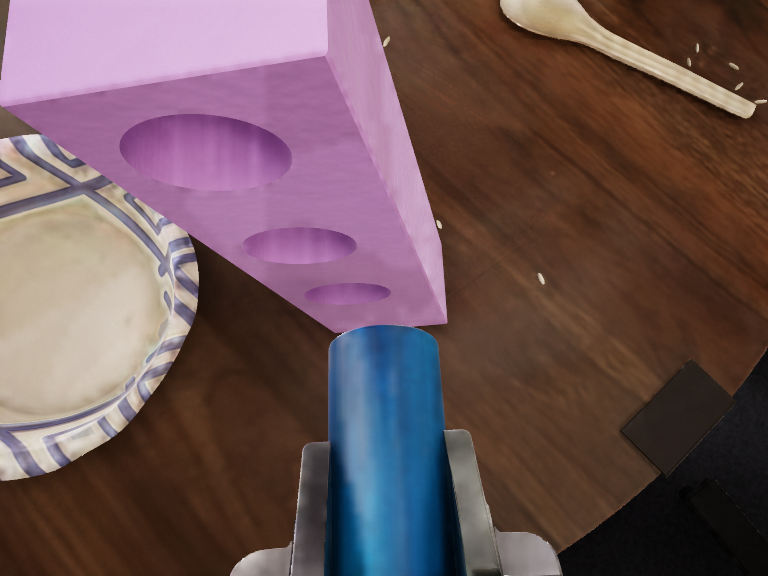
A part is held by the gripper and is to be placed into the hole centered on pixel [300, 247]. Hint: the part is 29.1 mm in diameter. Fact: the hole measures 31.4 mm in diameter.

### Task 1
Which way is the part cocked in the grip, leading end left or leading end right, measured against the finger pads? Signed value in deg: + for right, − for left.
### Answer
0.8

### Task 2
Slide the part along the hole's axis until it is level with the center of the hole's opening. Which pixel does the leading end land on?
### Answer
(378, 244)

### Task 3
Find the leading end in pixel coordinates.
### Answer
(383, 346)

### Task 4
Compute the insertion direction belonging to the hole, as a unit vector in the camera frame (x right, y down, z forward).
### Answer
[-0.05, -0.97, 0.25]

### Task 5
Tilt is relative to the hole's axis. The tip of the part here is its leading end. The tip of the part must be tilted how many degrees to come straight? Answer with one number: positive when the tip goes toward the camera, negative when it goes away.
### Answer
+13.7°

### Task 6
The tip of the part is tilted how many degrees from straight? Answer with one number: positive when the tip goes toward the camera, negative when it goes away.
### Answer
-13.7°

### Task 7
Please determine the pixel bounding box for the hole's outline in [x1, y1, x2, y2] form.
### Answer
[241, 227, 356, 263]

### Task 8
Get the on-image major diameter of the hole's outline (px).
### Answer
115 px

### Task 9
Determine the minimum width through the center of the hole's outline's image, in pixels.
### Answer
37 px

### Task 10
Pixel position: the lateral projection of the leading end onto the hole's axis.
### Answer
(301, 349)

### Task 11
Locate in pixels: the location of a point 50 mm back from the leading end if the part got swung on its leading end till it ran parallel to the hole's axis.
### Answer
(393, 547)

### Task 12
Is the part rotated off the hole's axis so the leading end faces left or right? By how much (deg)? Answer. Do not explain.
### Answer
Right, 1.4°

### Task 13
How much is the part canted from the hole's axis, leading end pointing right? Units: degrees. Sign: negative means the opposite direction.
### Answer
1.4
